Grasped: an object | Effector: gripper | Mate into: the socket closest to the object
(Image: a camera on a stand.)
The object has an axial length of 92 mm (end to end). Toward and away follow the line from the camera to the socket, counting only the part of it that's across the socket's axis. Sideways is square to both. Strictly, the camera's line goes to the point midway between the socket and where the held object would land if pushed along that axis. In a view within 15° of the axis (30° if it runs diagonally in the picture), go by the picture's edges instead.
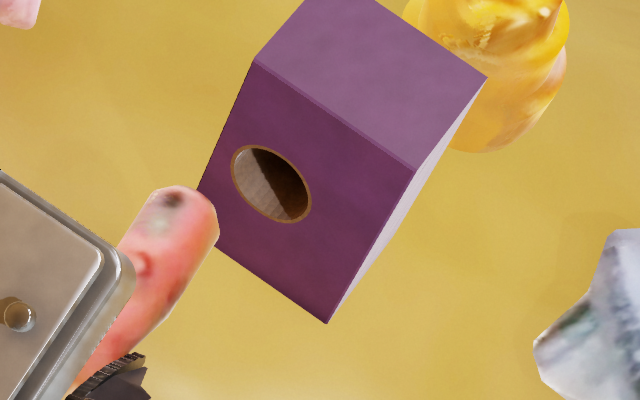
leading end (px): (193, 203)
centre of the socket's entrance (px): (271, 184)
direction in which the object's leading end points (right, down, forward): [0.46, -0.74, 0.49]
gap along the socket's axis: 17 mm
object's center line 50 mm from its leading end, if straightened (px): (89, 326)
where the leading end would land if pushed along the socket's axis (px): (226, 164)
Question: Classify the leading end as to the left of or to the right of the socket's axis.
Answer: left
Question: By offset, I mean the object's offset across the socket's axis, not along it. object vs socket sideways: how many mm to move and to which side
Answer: 13 mm, right
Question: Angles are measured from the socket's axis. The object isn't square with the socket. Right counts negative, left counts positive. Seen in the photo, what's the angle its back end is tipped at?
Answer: -6°
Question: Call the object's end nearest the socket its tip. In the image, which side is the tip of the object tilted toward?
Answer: Left
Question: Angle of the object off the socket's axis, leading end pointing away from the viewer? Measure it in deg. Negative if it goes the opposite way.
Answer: -7
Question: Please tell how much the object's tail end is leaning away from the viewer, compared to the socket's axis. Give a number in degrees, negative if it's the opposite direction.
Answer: 7
